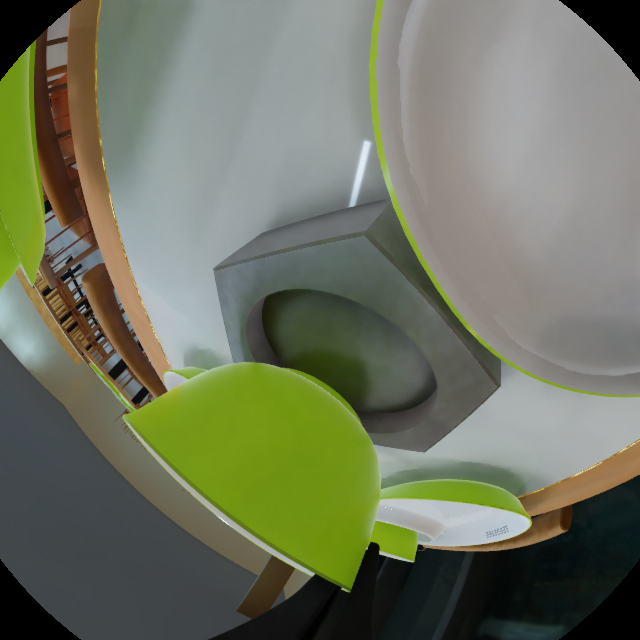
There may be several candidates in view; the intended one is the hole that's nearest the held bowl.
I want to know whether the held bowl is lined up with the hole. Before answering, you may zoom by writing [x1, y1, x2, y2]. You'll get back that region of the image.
[170, 180, 560, 570]
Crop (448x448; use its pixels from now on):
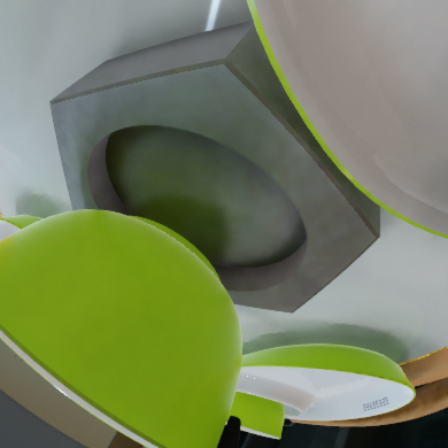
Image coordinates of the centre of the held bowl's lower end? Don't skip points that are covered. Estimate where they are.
(159, 269)
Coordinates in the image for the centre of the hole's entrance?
(186, 226)
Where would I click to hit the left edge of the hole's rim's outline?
(87, 170)
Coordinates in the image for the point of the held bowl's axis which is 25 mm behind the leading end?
(126, 311)
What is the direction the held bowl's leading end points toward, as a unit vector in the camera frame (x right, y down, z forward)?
[0.49, -0.50, 0.71]
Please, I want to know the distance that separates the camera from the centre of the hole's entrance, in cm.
11.7 cm
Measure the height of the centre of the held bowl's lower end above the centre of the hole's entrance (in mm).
6.8
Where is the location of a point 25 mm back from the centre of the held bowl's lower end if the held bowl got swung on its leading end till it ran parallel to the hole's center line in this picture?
(131, 316)
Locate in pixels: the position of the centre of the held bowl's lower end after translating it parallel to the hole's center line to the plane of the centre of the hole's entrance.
(166, 257)
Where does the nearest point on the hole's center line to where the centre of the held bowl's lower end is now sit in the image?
(178, 240)
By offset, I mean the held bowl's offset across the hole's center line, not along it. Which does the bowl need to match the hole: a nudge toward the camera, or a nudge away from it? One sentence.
It needs a nudge toward the camera.
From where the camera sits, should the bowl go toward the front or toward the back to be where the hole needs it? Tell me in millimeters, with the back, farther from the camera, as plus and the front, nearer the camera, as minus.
-30.9 mm
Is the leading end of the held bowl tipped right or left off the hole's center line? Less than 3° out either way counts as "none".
right
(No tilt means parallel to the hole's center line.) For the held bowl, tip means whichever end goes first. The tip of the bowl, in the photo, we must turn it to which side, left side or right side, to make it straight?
left
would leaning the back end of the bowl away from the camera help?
yes
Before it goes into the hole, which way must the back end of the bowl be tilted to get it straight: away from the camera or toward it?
The back end must be tilted 6° away from the camera.
